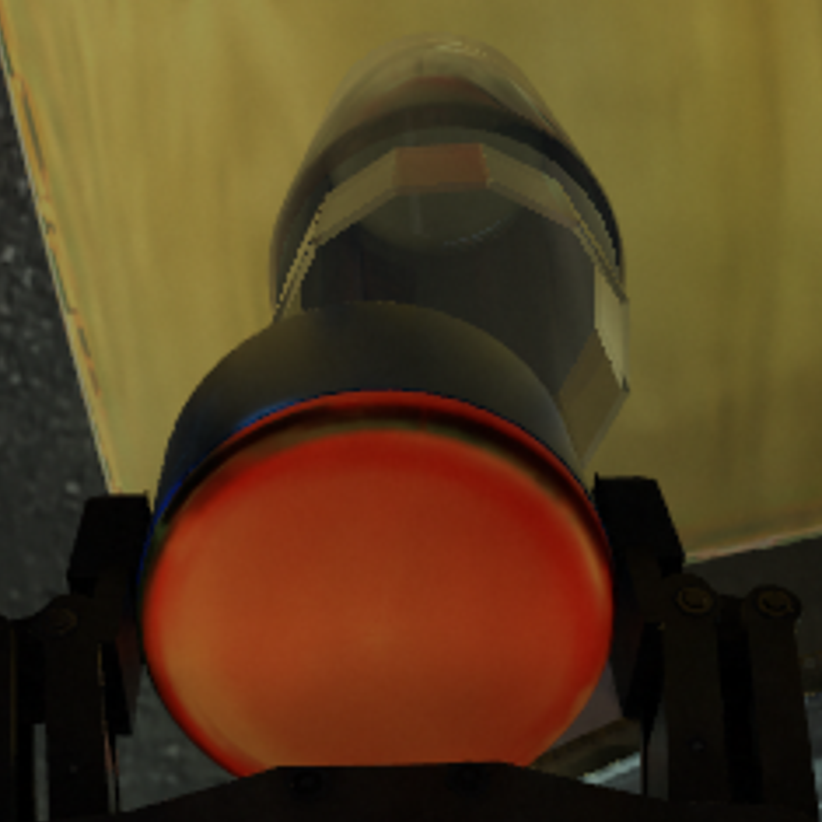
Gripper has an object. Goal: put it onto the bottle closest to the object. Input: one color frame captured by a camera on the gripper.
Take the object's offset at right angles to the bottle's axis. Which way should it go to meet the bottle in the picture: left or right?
Right
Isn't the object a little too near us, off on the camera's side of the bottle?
No
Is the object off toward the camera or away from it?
away
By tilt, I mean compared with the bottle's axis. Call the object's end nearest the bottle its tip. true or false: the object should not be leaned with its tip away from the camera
true
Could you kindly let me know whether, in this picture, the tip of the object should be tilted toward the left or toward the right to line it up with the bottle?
The tip should be tilted toward the right.
